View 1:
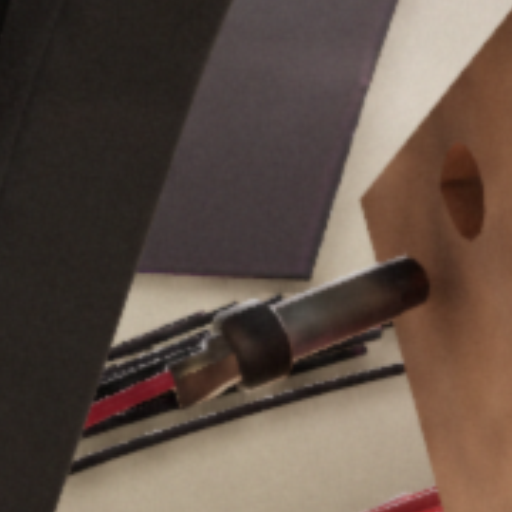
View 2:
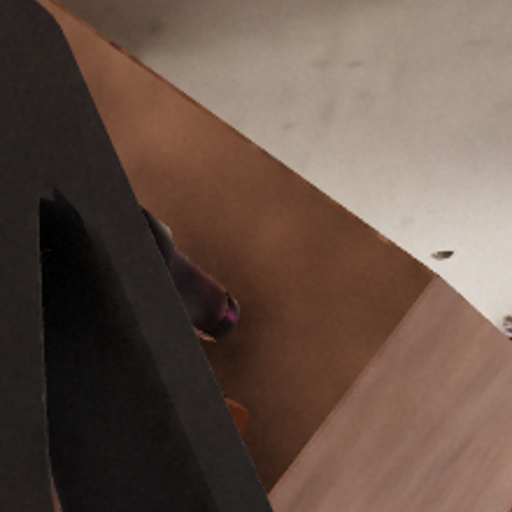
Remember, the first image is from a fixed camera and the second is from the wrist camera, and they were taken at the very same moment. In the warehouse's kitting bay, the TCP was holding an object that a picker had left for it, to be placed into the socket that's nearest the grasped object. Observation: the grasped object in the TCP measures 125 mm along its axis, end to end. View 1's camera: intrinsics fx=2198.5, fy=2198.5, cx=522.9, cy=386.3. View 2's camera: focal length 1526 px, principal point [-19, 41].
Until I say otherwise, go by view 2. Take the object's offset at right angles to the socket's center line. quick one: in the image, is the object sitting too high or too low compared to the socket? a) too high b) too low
a
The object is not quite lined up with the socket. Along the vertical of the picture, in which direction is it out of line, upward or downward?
Upward
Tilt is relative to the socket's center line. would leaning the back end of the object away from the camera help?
no
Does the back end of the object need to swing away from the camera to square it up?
No
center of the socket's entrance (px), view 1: [461, 190]
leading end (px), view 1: [421, 276]
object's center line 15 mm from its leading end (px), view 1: [224, 357]
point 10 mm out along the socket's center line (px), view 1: [320, 211]
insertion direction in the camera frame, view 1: [0.90, -0.17, 0.40]
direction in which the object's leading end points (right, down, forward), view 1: [0.85, -0.37, 0.37]
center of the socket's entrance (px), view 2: [202, 433]
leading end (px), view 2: [220, 320]
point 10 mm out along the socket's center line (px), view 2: [144, 409]
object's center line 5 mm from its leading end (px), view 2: [186, 292]
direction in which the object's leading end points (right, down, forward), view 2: [0.57, 0.50, 0.65]
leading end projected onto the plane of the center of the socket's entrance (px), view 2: [228, 324]
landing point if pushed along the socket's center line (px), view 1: [441, 273]
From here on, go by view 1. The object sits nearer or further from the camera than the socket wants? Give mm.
Further, 5.8 mm.
